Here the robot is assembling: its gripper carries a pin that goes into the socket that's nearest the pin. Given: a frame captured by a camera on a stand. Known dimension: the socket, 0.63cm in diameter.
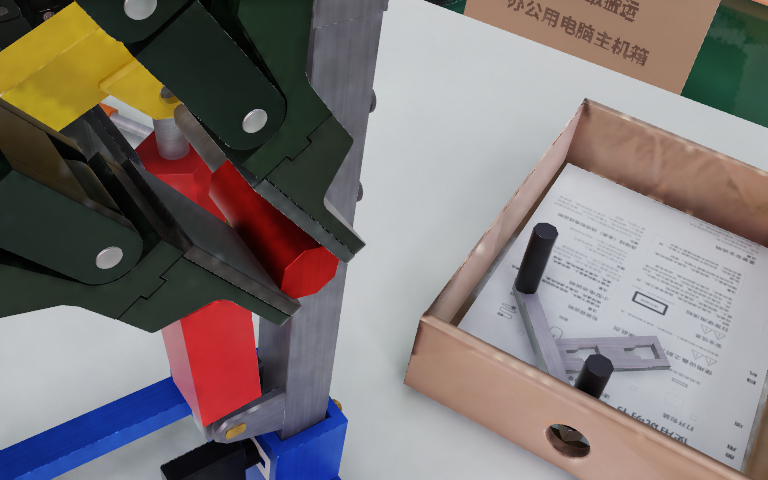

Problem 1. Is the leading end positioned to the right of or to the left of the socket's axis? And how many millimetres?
left, 1.2 mm
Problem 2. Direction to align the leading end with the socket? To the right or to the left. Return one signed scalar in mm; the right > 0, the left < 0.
1.2
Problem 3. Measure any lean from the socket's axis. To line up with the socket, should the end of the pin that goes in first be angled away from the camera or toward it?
toward
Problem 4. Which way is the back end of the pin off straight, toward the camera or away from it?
Toward the camera, by 4°.
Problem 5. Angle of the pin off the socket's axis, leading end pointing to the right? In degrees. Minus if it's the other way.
1
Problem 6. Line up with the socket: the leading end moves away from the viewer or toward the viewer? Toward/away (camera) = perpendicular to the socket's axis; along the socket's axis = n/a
away
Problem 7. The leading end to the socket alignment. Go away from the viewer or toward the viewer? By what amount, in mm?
away, 1.8 mm
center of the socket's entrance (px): (174, 92)
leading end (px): (183, 111)
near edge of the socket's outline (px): (167, 84)
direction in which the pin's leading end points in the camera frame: [-0.55, -0.61, 0.57]
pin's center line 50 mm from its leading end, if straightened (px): (303, 259)
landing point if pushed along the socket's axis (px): (166, 91)
